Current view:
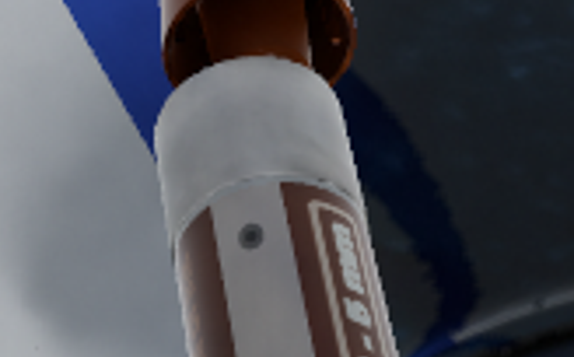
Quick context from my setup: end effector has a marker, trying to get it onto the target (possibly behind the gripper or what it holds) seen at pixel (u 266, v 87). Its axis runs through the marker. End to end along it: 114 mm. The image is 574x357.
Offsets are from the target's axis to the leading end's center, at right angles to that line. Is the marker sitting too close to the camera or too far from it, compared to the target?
Too far

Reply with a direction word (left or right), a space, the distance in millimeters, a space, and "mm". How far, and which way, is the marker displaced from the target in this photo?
left 2.5 mm

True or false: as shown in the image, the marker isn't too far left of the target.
False
